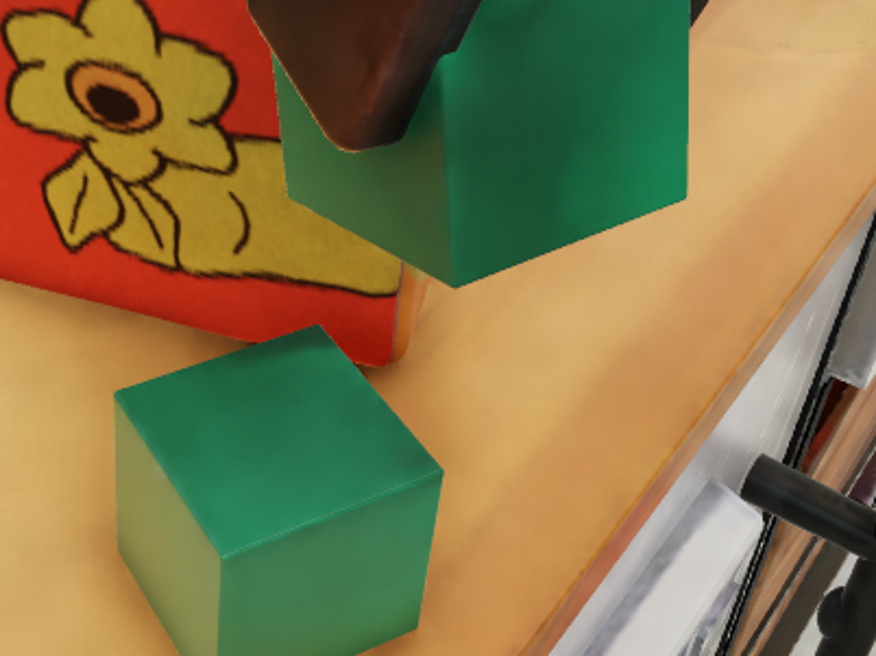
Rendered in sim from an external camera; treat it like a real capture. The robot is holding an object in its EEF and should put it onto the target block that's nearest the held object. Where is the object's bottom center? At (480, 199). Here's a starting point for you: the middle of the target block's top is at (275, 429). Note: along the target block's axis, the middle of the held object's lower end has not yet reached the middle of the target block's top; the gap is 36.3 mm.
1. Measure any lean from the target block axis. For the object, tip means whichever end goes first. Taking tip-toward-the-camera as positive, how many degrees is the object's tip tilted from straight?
12 degrees
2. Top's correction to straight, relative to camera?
12° toward the camera.
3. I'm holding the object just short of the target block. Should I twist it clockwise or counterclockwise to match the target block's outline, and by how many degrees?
Clockwise, 3 degrees.
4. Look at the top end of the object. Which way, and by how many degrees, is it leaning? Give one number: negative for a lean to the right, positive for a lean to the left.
+10°
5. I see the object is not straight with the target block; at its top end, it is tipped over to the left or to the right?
It is tipped to the left.
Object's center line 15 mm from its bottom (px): (473, 61)
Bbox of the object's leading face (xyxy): [285, 126, 690, 292]
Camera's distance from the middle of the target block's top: 18.2 cm
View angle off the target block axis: 45 degrees
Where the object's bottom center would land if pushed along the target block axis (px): (439, 448)
